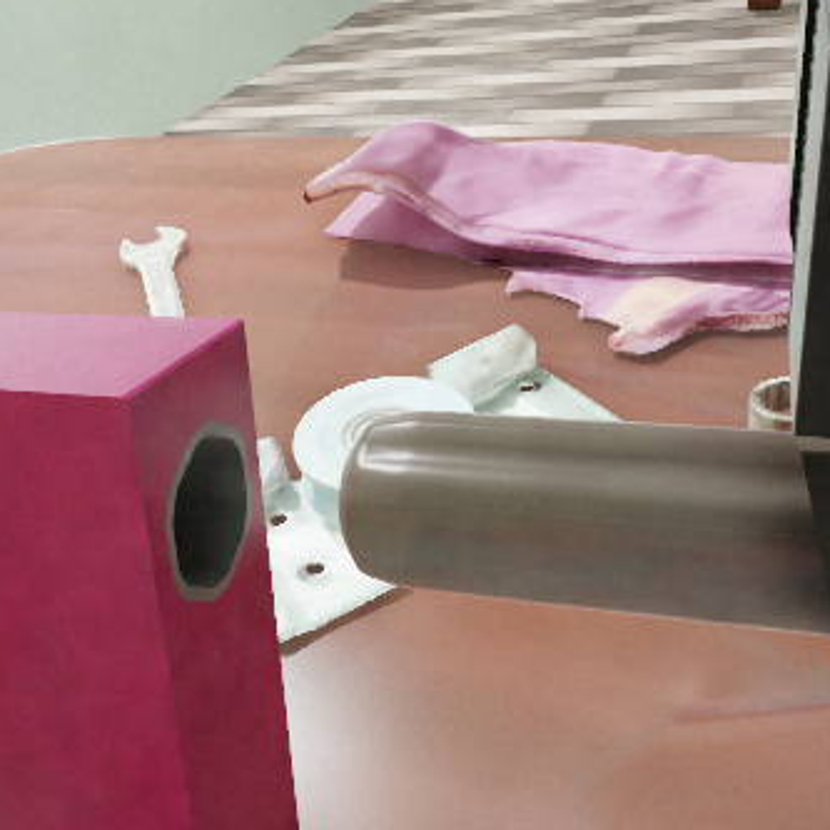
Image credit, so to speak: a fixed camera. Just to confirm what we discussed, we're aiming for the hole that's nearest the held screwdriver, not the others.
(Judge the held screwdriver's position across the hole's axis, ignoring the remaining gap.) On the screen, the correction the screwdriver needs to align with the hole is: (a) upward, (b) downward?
(b) downward

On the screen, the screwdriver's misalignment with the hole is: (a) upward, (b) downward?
(a) upward

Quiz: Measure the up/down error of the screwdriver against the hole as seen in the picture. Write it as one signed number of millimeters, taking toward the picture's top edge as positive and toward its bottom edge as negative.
+4.0 mm

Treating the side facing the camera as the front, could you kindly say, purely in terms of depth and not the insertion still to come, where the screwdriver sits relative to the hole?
In front of it

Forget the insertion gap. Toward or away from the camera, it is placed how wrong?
Too much toward the camera
